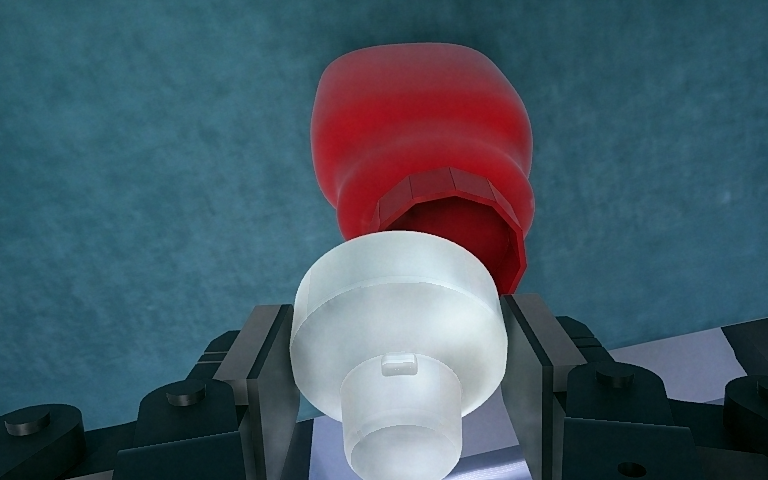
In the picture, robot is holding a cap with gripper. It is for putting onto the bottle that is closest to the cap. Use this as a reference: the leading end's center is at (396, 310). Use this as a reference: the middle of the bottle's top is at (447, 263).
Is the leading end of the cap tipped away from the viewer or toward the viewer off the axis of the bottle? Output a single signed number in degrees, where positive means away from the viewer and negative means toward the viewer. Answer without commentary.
-9

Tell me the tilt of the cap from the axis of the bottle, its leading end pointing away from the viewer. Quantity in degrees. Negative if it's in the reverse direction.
-9

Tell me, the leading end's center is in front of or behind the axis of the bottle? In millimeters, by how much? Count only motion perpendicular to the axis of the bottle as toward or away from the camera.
0 mm

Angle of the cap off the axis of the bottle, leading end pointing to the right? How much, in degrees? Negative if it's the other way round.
2

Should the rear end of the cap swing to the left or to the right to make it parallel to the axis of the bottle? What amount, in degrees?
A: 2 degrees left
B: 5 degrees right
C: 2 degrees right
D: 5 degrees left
C

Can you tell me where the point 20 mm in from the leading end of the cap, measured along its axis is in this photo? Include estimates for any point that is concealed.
(400, 386)

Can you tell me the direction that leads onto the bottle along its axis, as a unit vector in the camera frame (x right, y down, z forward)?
[-0.03, -0.46, 0.89]

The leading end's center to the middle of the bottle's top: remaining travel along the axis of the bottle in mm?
15 mm

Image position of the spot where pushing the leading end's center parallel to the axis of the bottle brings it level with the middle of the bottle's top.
(393, 273)

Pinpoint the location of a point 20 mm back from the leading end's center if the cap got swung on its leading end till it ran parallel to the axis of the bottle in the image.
(401, 372)

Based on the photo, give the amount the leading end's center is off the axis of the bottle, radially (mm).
12
